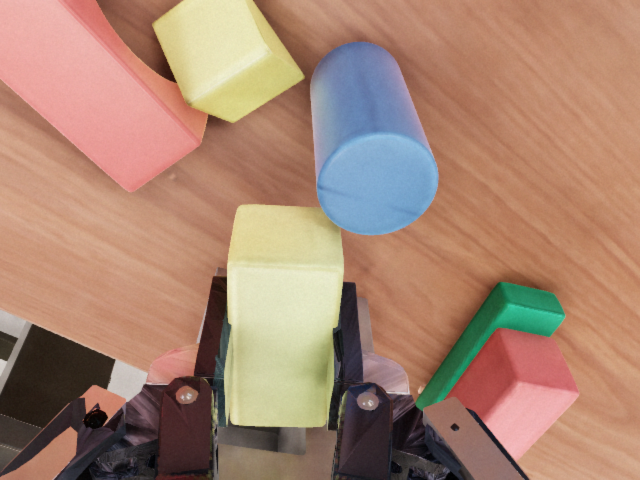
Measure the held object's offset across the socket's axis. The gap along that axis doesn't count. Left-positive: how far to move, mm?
3.1 mm
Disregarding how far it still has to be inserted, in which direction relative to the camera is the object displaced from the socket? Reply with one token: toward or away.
away
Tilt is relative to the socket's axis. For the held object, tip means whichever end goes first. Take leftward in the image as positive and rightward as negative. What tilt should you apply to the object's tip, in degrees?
14°
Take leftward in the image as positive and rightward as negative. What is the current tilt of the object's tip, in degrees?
-14°
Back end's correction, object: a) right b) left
a
